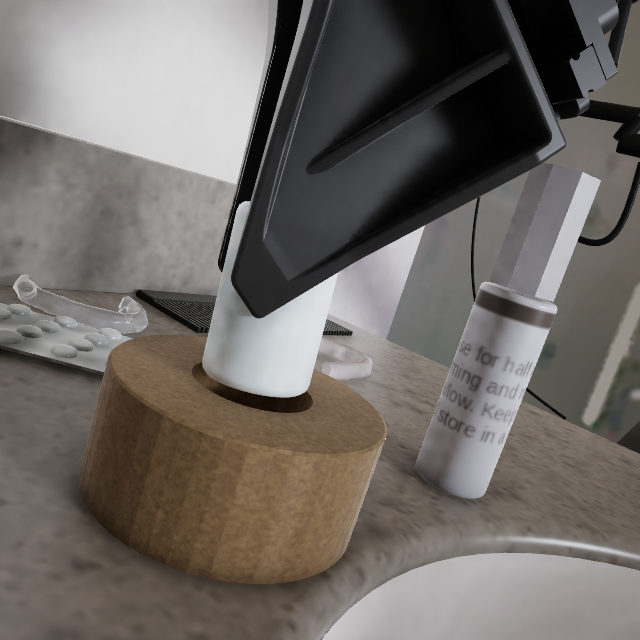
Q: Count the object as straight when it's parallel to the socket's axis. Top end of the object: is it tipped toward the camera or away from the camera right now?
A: away

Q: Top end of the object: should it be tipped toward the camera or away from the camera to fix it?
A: toward

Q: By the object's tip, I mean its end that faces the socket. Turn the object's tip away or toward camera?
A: away

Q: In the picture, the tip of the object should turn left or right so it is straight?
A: left
